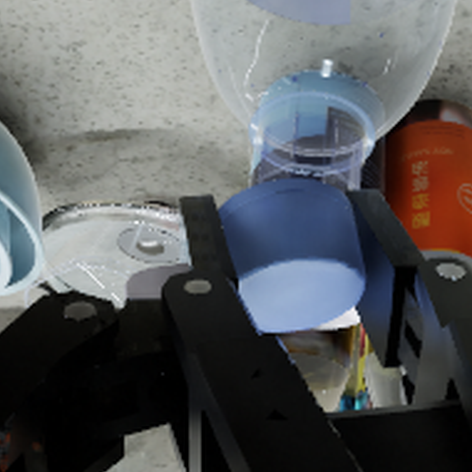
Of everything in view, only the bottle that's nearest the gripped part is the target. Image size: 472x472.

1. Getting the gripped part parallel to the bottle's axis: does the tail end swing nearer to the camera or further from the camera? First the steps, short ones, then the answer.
Leading end at (282, 222)
10 mm back along its center line: (288, 262)
If it were straight, that would be at (277, 264)
The difference has a component of 1.3 px nearer to the camera
At about 2.45 px/mm, that's 1.3 / 2.45 = 0.5 mm
Its tail end leans asin(0.5 / 10) = 3° that way, so its leading end points further from the camera
Answer: Further
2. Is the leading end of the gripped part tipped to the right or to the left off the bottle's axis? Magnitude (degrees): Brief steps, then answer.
Leading end at (282, 222)
10 mm back along its center line: (288, 262)
If it were straight, that would be at (277, 264)
The difference has a component of 10.9 px to the right
At about 4.93 px/mm, that's 10.9 / 4.93 = 2.2 mm
Its tail end leans asin(2.2 / 10) = 13° that way, so its leading end points to the left
Answer: Left, 13 degrees
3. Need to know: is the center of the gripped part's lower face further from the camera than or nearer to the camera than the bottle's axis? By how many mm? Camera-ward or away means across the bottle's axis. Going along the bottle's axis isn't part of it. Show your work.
Leading end at (282, 222), bottle at (306, 195)
Gap along the axis ≈ 13.7 mm
Pushed straight on, it lands at (287, 170)
Its miss has a component of 22.9 px nearer to the camera
Scale that way ≈ 2.61 px/mm
Offset = 22.9 / 2.61 = 8.8 mm
Answer: Nearer, 8.8 mm
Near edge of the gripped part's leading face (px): (284, 177)
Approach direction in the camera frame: [0.17, -0.79, 0.59]
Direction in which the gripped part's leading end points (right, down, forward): [-0.05, -0.76, 0.65]
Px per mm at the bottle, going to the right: 4.4
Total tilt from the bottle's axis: 13 degrees
